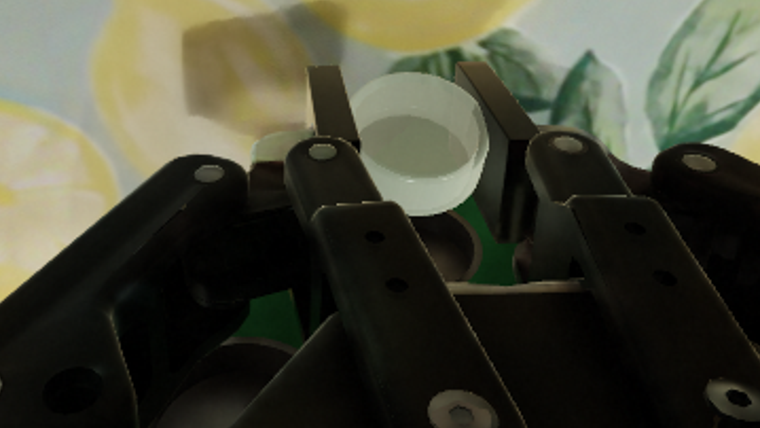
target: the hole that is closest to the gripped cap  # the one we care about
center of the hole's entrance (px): (402,241)
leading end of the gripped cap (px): (409,160)
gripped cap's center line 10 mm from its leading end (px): (415,127)
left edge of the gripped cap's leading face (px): (340,151)
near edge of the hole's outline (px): (398,291)
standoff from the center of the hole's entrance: 23.3 mm
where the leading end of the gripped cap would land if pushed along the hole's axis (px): (404,251)
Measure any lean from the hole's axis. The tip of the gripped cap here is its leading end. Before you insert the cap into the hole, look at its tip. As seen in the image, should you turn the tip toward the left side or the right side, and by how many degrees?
The right side, 4 degrees
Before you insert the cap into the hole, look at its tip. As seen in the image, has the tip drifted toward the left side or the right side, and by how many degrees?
The left side, 4 degrees
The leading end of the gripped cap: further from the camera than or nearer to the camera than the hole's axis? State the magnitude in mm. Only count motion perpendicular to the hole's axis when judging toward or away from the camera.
nearer, 3.0 mm
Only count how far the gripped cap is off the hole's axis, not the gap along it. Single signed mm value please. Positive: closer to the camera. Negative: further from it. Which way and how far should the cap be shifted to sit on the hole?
-3.0
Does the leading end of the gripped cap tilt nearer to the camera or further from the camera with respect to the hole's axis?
further
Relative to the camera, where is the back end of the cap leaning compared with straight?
Toward the camera
